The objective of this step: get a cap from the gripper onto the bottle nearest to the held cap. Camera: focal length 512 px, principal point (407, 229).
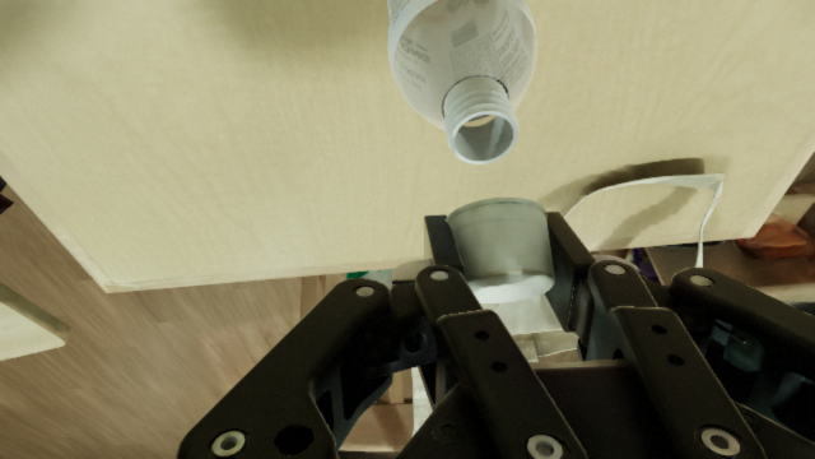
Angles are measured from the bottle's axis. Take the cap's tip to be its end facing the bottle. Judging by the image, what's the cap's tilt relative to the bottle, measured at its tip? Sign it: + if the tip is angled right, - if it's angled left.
6°
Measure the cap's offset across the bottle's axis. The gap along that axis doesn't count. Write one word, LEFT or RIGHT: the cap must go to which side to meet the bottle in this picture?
RIGHT
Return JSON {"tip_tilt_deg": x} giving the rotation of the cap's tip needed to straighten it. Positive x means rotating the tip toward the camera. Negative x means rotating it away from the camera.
{"tip_tilt_deg": -16}
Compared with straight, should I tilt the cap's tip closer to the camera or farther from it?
Farther from the camera.
